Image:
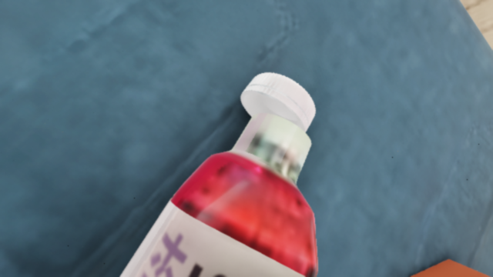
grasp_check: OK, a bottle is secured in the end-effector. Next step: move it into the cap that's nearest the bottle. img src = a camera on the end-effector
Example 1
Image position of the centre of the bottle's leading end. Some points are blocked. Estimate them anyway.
(279, 132)
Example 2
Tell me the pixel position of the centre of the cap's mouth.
(271, 116)
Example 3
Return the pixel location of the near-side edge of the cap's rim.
(278, 101)
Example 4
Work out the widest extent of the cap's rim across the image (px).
66 px
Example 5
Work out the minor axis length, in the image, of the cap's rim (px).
27 px
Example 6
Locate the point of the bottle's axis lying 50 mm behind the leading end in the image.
(231, 226)
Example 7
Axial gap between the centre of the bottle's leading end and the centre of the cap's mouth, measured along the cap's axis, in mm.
5.4 mm
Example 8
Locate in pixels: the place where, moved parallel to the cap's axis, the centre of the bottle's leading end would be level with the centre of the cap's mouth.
(285, 124)
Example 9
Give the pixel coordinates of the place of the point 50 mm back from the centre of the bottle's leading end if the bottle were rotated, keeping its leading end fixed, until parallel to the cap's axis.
(223, 219)
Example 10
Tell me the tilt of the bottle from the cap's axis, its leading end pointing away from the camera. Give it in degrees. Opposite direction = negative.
+2
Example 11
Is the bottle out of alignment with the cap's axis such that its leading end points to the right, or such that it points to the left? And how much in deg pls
Left, 5 deg
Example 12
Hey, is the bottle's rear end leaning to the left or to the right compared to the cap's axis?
Right
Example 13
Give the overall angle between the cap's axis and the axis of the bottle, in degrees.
6 deg
